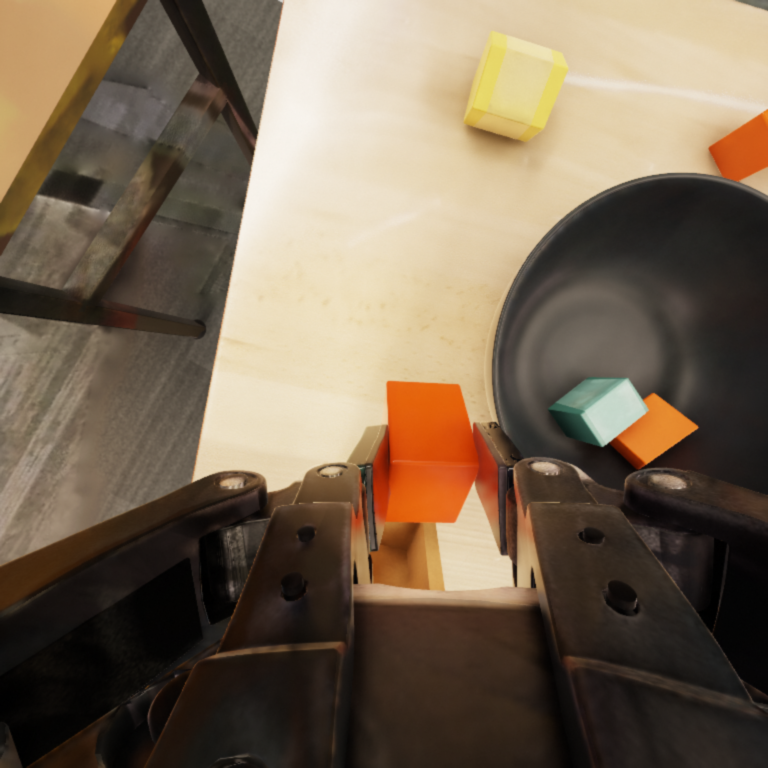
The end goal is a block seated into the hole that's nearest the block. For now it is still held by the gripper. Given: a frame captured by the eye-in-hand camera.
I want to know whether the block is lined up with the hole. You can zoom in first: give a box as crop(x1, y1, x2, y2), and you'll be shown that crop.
crop(260, 350, 620, 710)
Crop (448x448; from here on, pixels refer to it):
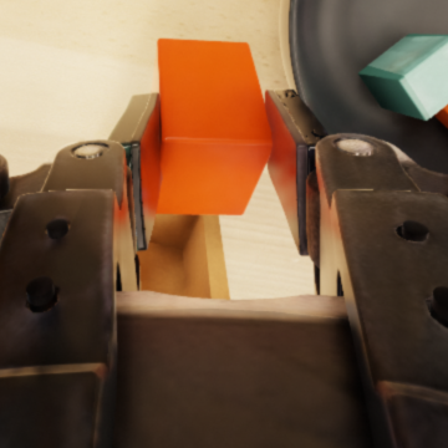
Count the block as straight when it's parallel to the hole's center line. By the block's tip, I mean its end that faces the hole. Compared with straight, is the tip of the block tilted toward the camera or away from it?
The tip is tilted 20° away from the camera.
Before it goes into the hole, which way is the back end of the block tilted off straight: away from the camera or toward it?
The back end is tilted 20° toward the camera.
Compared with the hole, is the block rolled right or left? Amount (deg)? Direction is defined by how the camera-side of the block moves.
Right, 6°
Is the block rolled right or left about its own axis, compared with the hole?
Right
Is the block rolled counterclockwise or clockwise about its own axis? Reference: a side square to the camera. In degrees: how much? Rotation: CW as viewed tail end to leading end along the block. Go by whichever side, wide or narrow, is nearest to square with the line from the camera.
Counterclockwise, 17°
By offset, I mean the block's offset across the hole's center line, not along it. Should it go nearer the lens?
Yes
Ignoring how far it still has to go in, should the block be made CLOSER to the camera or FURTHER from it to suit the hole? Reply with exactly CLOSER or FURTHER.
CLOSER
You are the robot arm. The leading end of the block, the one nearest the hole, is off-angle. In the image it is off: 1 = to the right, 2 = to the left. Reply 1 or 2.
1
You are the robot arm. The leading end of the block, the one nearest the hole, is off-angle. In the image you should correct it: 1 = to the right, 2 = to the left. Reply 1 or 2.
2
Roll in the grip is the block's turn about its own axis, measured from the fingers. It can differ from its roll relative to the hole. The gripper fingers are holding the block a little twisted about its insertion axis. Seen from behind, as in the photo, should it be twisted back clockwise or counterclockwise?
Clockwise
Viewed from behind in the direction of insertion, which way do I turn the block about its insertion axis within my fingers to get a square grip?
Clockwise
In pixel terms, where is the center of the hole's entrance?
(163,243)
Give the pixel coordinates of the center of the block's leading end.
(191,160)
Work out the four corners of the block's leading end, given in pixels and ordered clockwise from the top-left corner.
(148,114), (226,116), (244,216), (149,215)
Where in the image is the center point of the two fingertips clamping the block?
(211,131)
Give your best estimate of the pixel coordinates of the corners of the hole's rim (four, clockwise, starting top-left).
(124,189), (202,209), (212,311), (112,288)
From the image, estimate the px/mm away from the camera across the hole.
2.4
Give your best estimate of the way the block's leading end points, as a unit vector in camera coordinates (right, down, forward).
[-0.08, 0.74, 0.67]
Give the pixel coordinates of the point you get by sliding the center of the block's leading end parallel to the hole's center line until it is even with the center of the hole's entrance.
(166,218)
